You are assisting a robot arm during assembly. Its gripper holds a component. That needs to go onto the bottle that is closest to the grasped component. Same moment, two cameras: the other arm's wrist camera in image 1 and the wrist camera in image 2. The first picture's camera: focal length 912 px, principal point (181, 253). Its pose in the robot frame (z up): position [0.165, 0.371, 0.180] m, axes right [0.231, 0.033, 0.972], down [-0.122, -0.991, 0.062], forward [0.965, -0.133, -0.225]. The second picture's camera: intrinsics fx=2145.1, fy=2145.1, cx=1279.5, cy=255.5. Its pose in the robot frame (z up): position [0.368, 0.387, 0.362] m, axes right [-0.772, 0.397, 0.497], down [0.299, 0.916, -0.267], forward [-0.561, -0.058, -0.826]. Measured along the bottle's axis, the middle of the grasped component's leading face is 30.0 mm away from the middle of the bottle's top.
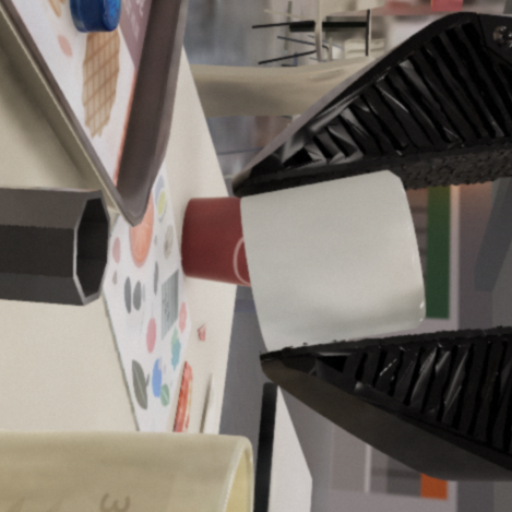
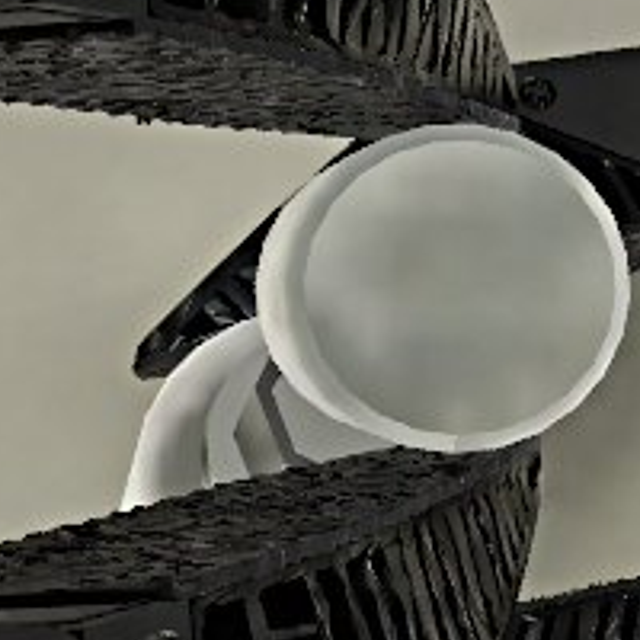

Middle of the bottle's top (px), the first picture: (93, 247)
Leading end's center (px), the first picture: (256, 274)
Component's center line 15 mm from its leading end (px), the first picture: (342, 259)
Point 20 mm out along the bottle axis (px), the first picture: (201, 254)
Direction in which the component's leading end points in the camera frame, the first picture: [-0.97, 0.18, 0.15]
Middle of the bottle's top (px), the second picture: (371, 391)
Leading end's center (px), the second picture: (417, 290)
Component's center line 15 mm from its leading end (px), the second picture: (443, 288)
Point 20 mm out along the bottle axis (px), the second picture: (401, 346)
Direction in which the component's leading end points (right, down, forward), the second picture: [-0.50, 0.02, 0.87]
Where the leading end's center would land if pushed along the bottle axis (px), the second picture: (370, 363)
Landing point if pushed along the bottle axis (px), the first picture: (91, 263)
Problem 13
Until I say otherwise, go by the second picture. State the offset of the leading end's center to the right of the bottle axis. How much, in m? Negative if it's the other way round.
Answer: -0.0005
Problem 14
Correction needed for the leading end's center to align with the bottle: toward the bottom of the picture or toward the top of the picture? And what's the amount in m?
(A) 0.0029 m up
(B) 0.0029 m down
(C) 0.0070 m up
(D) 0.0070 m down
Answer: B
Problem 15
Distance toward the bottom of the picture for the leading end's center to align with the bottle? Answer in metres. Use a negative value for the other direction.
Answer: 0.0029
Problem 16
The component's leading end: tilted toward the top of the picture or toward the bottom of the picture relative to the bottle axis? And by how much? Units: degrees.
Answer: 14° up
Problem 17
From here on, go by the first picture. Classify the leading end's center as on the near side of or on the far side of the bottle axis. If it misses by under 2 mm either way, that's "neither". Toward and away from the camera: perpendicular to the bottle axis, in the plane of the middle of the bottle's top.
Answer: neither
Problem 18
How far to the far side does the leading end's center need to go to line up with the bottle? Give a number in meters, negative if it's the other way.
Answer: 0.0005
